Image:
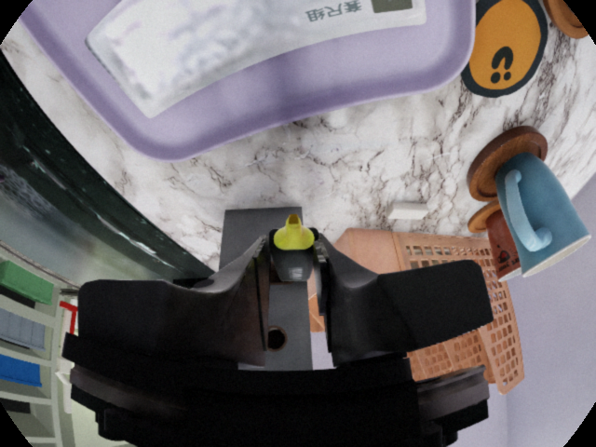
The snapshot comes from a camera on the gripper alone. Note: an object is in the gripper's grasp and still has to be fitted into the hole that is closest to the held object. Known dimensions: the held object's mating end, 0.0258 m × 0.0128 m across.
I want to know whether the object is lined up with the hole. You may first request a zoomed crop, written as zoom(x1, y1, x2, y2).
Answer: zoom(250, 180, 390, 320)
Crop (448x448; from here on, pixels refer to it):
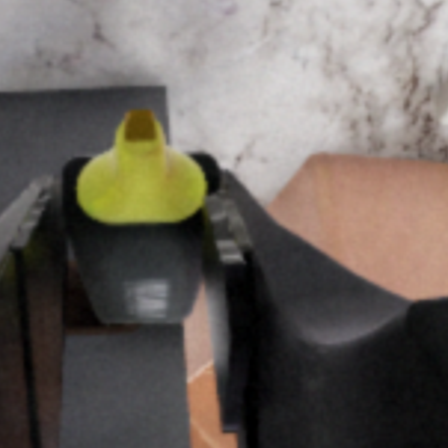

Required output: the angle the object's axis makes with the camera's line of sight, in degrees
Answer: 15 deg

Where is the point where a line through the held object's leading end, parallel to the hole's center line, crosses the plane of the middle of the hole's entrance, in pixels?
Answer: (143, 302)

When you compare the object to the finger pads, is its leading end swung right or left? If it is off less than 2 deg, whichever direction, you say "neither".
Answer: Left

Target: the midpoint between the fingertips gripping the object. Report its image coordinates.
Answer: (139, 165)

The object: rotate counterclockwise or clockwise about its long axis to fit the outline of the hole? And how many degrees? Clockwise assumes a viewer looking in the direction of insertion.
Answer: 0 deg

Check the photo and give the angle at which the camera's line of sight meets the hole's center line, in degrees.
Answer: 20 deg

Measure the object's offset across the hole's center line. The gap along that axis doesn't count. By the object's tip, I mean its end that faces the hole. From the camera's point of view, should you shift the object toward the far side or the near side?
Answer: The far side

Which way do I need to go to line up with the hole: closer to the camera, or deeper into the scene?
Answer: Deeper into the scene.

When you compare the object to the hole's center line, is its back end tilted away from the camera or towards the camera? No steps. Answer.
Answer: Towards

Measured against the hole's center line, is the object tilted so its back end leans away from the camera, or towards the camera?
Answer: Towards

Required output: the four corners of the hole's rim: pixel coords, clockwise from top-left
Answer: (16, 268), (129, 264), (131, 326), (15, 329)

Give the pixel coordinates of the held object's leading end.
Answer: (143, 301)

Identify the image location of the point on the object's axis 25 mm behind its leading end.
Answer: (143, 273)

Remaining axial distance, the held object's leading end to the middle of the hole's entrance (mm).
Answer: 0.3 mm

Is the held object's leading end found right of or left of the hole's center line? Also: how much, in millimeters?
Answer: Right, 18.1 mm

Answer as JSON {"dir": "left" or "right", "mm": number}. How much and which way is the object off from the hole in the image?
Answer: {"dir": "right", "mm": 18.1}

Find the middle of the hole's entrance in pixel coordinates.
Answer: (73, 297)
